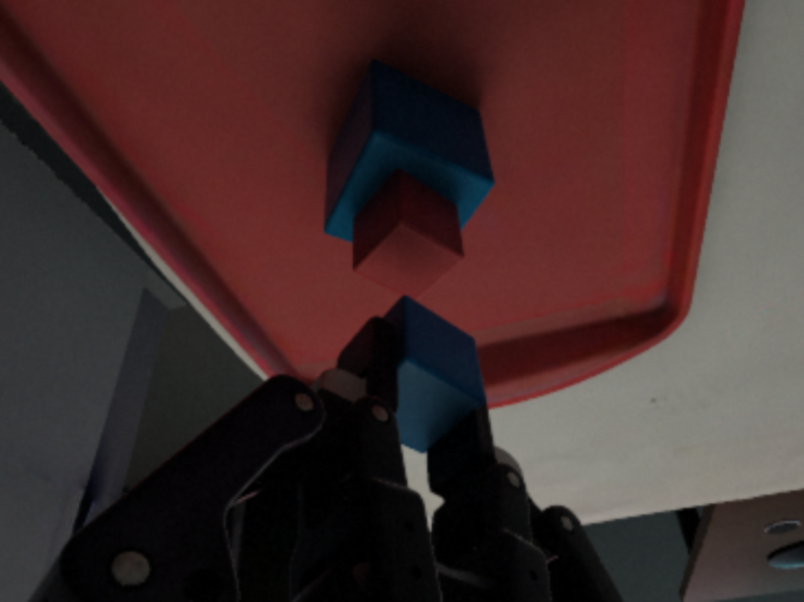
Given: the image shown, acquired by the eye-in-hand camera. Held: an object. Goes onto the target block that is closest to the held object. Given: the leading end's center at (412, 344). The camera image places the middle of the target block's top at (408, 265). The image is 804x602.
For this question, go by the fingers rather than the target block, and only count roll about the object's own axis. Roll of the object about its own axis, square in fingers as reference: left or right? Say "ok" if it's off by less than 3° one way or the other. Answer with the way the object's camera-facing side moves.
ok
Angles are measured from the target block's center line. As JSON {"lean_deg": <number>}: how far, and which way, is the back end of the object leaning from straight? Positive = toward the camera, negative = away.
{"lean_deg": 13}
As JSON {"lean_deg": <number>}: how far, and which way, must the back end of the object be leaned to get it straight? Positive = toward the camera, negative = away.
{"lean_deg": -13}
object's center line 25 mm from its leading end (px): (415, 399)
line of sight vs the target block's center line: 44°
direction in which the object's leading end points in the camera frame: [-0.06, -0.67, 0.74]
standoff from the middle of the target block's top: 35.1 mm
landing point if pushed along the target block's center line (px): (407, 266)
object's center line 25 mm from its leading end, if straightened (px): (416, 412)
